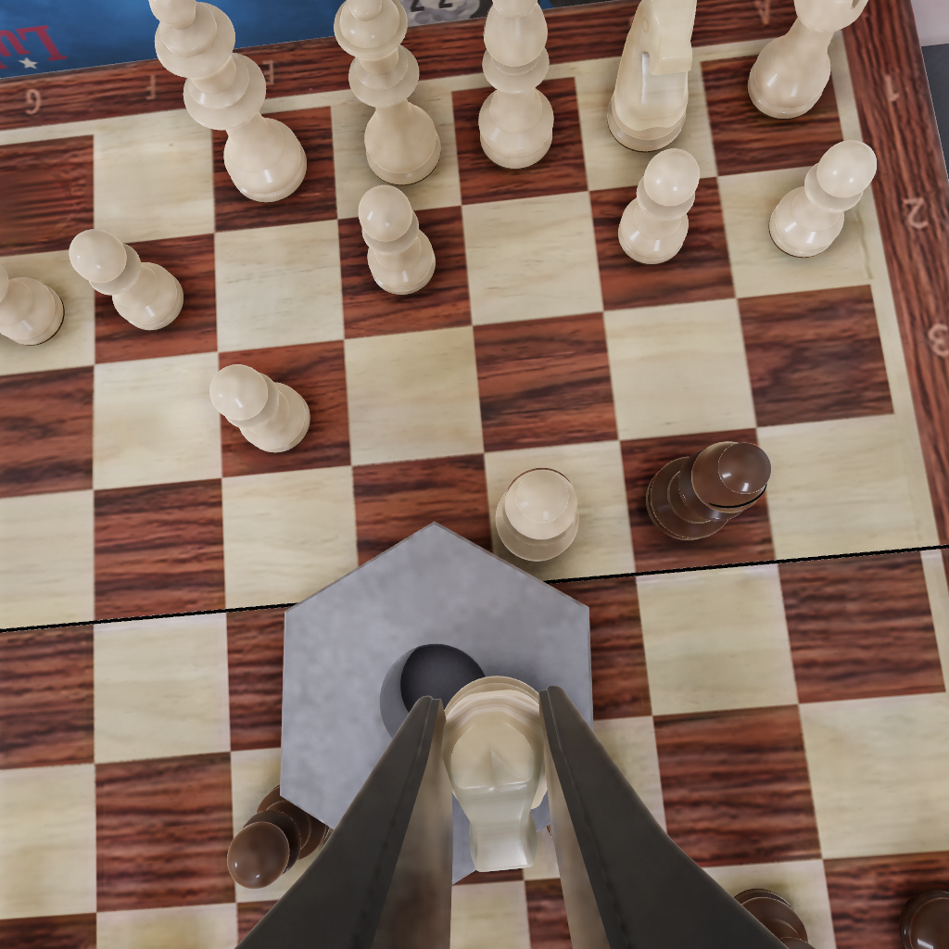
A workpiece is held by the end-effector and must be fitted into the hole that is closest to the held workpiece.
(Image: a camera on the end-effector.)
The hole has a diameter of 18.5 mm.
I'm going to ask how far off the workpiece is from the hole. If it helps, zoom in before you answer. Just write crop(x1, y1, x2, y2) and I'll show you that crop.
crop(260, 490, 650, 880)
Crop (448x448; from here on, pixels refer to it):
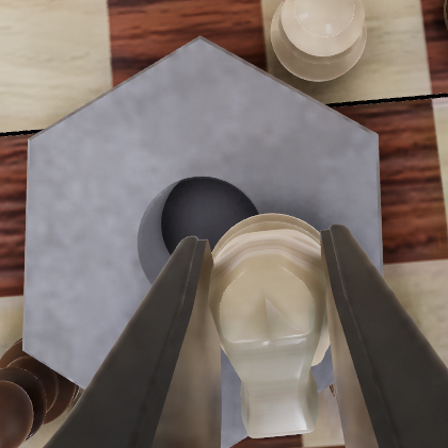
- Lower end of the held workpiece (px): (273, 281)
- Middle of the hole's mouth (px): (201, 242)
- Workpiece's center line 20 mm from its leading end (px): (272, 320)
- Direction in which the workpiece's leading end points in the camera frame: [0.03, 0.14, 0.99]
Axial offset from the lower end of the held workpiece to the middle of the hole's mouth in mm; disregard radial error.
Unclear from nearly end-on: about 0 to 11 mm. A side view would settle it.
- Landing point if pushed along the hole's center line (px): (274, 269)
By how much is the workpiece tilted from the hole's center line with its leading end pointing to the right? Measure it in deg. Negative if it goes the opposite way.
-1.5
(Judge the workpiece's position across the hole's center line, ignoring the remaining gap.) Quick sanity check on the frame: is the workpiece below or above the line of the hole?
Below
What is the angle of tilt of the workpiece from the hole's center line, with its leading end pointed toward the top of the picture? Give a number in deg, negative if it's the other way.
1.3
